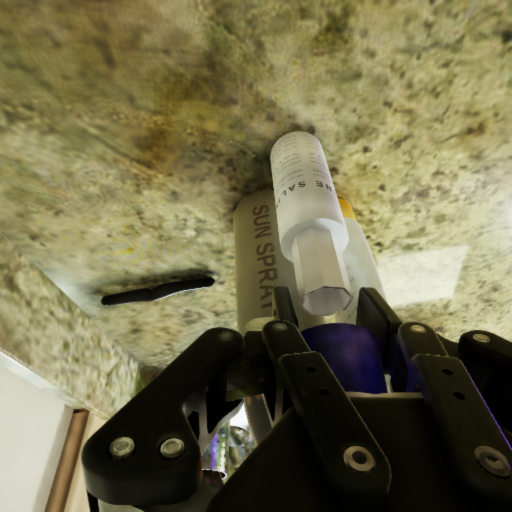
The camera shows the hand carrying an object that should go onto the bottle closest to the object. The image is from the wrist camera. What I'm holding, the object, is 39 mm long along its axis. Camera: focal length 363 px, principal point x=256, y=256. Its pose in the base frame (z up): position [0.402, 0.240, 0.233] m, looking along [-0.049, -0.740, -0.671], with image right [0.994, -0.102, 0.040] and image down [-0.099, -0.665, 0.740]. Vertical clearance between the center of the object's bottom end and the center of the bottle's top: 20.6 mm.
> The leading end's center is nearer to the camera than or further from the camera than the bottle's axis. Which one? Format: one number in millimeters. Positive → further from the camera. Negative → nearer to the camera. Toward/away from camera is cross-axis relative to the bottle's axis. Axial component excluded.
0.5
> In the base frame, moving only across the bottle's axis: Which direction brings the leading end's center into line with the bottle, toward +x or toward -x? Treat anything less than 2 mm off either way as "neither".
neither
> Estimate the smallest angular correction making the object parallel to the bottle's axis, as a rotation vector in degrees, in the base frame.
[0, 3, 0]
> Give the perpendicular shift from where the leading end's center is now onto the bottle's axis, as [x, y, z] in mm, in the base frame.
[1.0, 0.6, 0.0]
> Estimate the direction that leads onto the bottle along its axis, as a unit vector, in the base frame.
[0.00, 0.00, -1.00]
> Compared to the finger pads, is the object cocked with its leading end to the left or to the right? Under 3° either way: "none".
none
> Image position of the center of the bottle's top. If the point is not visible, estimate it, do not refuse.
x=326, y=301
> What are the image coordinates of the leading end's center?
x=332, y=344
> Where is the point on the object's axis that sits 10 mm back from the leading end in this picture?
x=335, y=367
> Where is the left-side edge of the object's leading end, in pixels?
x=289, y=349
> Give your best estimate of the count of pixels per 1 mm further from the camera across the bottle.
1.3
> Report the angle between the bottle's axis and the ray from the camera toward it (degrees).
56°
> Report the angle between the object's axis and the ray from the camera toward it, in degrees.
63°
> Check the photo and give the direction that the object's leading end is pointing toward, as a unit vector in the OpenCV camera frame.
[0.01, -0.75, 0.66]
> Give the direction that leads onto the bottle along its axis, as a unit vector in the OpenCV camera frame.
[-0.04, -0.74, 0.67]
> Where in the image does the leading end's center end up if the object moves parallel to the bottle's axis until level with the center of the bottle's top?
x=323, y=302
